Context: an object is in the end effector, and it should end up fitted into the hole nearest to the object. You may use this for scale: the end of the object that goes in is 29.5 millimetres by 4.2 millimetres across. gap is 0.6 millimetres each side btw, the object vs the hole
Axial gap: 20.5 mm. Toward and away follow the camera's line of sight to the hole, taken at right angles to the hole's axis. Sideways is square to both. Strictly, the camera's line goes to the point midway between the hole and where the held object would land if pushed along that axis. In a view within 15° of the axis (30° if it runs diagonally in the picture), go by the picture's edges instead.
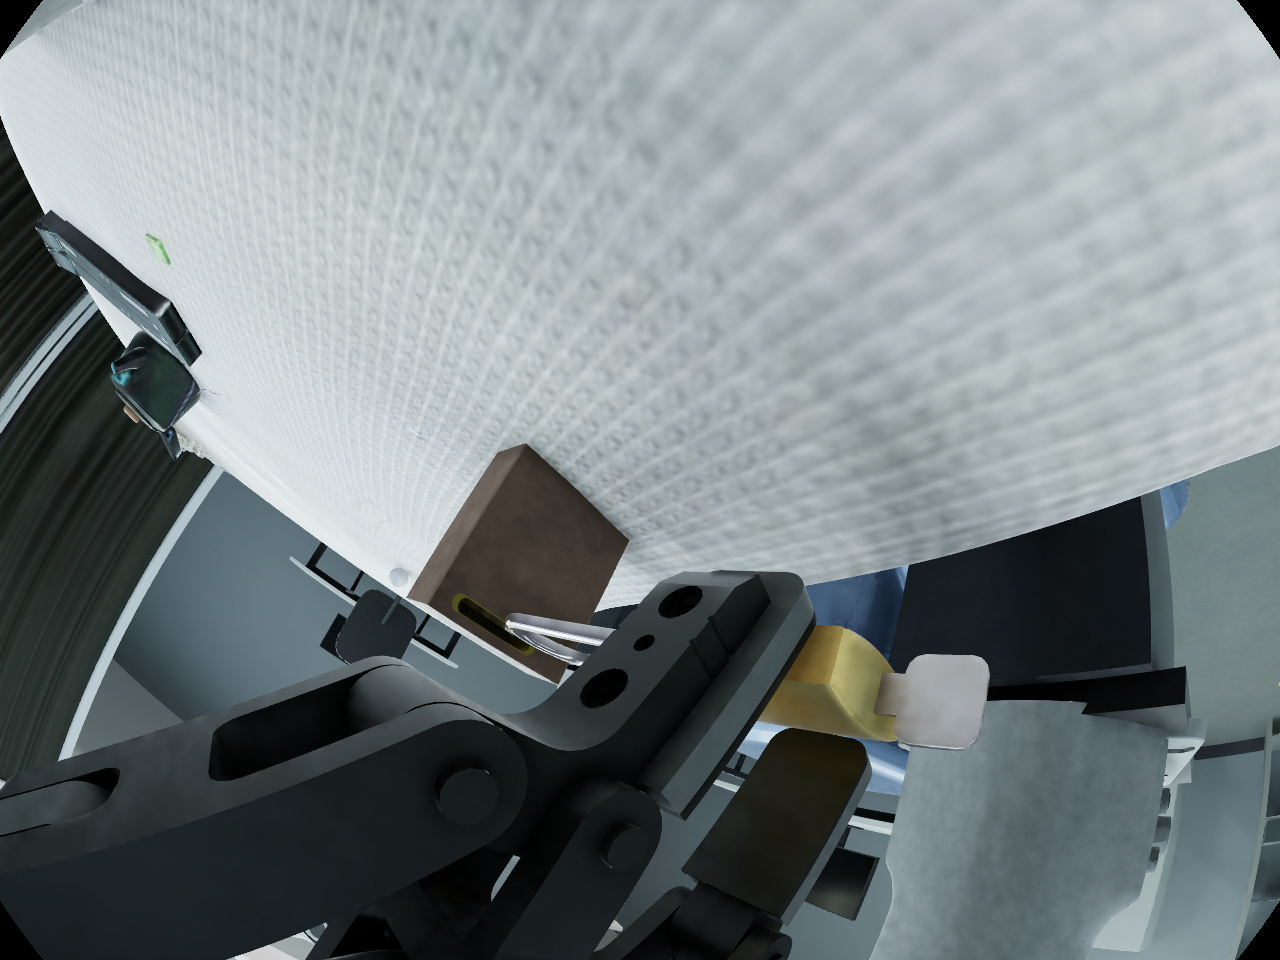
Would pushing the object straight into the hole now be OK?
Yes. It's lined up and straight, so slide it straight in.
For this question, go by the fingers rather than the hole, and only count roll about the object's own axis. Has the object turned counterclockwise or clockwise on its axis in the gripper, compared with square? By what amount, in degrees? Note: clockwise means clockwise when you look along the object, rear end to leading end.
Counterclockwise, 21 deg
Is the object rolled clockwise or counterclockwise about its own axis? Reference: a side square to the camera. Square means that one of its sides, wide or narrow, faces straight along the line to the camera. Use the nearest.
Clockwise
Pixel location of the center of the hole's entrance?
(495, 625)
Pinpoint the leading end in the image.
(525, 635)
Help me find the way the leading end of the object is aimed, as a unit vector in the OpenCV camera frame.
[-0.69, 0.11, 0.71]
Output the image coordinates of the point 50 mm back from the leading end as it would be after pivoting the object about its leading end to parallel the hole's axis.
(638, 663)
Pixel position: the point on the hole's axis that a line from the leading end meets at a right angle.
(526, 634)
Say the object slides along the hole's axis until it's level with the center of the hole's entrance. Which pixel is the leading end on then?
(495, 626)
